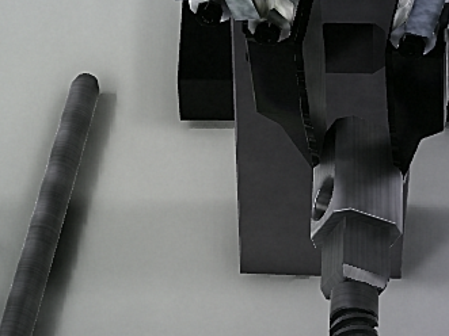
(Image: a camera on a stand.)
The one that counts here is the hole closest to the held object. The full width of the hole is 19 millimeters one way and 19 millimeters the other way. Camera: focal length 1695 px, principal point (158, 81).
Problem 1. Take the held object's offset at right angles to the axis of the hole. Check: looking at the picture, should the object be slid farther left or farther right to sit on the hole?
Farther left
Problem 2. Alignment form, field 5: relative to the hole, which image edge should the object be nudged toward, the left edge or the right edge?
Left edge
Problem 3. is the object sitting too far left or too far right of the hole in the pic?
too far right
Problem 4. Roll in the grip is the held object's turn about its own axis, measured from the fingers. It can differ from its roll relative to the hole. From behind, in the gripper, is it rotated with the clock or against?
with
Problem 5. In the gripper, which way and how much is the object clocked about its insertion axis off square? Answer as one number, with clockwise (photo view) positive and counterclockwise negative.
29°
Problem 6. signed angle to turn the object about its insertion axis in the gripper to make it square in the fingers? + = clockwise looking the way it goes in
-29°
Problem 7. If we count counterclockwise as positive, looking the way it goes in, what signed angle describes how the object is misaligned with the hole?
-25°
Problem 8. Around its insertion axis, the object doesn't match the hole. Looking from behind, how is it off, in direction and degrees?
Clockwise by 25°
